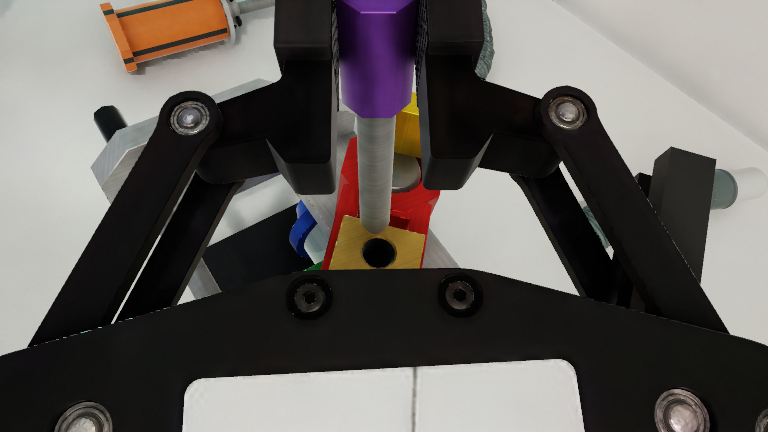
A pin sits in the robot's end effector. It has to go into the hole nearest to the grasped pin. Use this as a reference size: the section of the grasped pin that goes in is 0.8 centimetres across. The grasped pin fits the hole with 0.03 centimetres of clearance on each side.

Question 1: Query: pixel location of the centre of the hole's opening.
[378, 252]
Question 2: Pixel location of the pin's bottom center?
[374, 226]
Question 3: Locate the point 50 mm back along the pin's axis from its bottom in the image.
[376, 101]
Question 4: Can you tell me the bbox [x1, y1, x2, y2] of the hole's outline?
[362, 238, 394, 267]
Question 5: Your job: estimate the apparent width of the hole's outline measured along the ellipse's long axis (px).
32 px
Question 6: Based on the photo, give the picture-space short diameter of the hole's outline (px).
28 px
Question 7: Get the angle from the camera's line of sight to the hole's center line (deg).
27°
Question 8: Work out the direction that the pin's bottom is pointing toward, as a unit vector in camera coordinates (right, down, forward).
[-0.02, 0.51, 0.86]
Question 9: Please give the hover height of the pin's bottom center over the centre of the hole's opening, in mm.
3.8 mm
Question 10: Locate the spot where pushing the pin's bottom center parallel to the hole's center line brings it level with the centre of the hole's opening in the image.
[373, 232]
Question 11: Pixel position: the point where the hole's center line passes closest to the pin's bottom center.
[380, 246]
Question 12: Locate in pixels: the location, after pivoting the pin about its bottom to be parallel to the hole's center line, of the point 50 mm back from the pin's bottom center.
[408, 104]
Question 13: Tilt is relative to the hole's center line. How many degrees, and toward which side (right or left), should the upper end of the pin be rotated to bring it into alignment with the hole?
7° to the right
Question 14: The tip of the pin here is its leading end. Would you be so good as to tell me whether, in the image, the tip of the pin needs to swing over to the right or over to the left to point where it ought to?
It needs to swing 7° over to the left.
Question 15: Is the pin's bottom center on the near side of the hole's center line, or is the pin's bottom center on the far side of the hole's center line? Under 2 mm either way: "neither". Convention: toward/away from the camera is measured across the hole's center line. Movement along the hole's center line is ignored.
far side
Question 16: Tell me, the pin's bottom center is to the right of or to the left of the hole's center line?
left
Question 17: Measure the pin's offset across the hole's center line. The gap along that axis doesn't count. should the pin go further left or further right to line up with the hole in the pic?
further right
